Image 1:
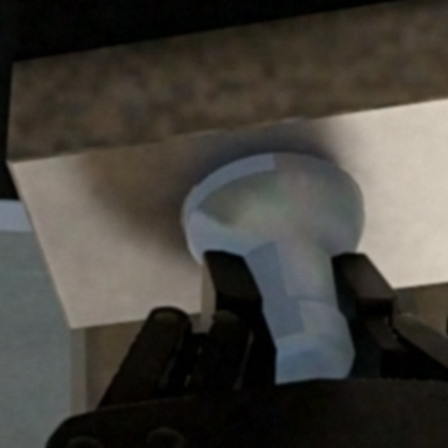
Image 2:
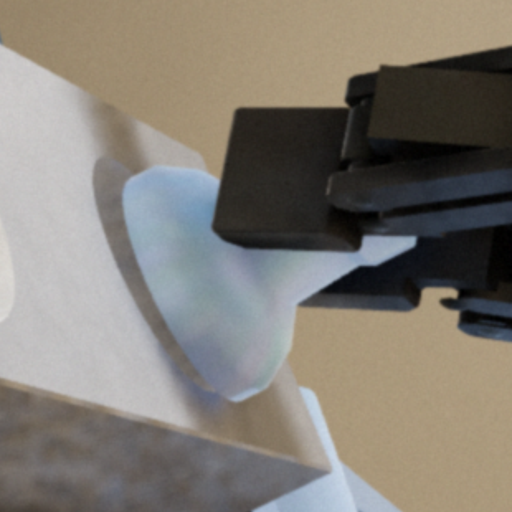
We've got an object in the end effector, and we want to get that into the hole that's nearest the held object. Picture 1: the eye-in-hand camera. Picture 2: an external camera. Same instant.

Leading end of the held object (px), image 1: (272, 213)
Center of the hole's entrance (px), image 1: (271, 215)
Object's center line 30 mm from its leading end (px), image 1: (302, 352)
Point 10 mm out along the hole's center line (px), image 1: (280, 256)
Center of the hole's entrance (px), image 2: (161, 273)
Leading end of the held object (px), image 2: (186, 289)
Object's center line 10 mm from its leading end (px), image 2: (248, 258)
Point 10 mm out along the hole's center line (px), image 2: (221, 242)
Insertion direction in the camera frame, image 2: [-0.87, 0.43, 0.23]
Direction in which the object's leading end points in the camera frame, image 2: [-0.87, 0.43, 0.23]
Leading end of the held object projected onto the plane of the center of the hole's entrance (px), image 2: (170, 297)
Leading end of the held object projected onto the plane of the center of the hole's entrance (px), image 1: (269, 203)
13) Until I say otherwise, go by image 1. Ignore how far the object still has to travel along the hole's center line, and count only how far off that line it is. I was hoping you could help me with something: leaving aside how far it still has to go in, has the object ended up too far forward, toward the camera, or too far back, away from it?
forward
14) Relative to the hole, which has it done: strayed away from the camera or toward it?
toward
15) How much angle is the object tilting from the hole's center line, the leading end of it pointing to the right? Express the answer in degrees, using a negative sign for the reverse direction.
0
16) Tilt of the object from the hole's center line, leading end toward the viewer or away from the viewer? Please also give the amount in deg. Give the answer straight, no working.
0°
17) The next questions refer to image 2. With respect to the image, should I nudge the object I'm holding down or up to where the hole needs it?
up
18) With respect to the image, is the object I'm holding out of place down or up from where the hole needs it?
down
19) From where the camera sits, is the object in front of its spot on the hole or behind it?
in front
